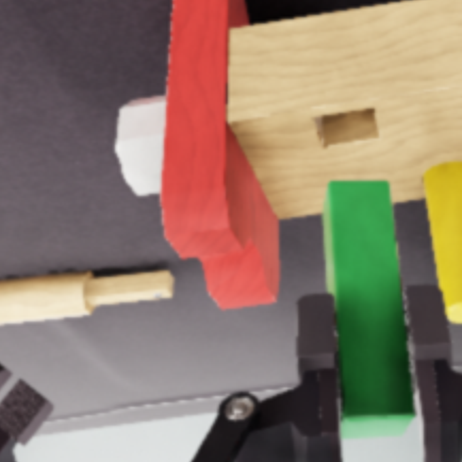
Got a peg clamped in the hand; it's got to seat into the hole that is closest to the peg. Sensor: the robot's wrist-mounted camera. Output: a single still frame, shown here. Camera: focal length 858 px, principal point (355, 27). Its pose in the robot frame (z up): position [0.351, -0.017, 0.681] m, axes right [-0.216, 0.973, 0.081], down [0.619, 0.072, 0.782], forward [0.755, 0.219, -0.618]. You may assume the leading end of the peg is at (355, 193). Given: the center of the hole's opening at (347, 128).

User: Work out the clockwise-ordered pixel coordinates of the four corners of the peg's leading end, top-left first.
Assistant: (327, 178), (390, 177), (380, 207), (321, 208)
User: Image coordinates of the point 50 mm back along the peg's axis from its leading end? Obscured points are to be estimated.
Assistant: (374, 408)
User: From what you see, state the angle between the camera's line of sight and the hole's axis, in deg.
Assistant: 58°
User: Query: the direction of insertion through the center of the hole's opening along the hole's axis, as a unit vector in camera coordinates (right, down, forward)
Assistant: [-0.08, -0.78, 0.62]
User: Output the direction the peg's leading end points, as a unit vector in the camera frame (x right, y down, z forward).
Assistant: [-0.08, -0.77, 0.63]
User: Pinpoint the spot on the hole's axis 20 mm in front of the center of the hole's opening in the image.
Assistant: (353, 198)
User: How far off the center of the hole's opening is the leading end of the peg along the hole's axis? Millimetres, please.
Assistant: 20 mm
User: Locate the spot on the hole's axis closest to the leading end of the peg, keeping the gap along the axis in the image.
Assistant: (353, 197)
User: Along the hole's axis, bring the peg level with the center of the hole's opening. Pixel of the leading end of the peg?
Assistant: (348, 123)
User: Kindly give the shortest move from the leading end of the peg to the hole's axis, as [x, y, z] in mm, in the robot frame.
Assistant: [2.4, 0.1, 0.0]
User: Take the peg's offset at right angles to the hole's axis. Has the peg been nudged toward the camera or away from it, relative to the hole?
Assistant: Toward it
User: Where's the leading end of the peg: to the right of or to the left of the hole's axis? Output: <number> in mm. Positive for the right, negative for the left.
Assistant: 0
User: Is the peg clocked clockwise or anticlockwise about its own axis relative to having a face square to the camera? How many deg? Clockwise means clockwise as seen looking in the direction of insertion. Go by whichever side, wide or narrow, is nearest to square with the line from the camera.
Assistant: clockwise, 10°
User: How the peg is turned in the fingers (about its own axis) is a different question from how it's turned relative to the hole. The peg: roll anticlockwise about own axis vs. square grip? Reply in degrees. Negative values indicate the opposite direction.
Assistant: -9
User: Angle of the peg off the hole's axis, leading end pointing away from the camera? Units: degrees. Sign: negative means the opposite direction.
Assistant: 1
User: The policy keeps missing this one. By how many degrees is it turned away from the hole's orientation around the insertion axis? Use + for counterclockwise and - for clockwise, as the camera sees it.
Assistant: -16°
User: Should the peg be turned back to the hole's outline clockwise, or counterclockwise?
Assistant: counterclockwise
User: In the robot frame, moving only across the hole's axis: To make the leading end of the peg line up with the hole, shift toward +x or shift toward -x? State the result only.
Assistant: +x
